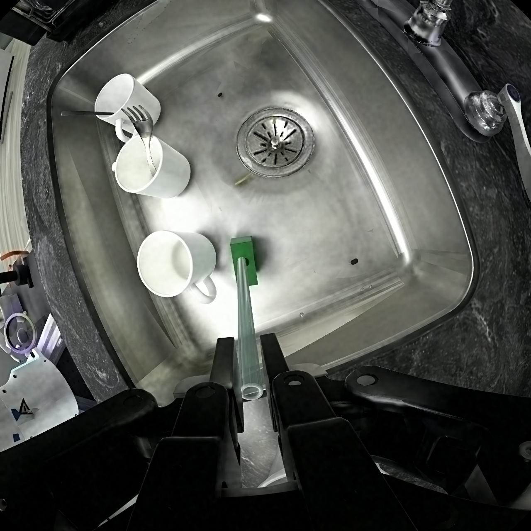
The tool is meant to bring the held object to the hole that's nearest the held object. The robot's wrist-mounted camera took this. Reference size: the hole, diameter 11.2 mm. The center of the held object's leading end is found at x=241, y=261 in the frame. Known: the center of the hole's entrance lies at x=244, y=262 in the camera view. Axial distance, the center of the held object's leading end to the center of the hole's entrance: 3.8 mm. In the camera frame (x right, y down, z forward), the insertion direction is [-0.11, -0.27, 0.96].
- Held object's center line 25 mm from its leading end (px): x=242, y=267
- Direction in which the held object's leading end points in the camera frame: [-0.11, -0.27, 0.96]
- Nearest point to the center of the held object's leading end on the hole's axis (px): x=244, y=263
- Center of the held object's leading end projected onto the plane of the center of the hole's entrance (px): x=241, y=260
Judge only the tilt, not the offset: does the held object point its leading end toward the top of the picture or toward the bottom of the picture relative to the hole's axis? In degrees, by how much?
0°
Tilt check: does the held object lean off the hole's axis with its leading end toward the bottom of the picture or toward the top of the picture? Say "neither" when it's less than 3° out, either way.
neither
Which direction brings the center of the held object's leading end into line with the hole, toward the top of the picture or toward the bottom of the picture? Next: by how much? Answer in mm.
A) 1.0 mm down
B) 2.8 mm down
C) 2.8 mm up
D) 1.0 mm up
B
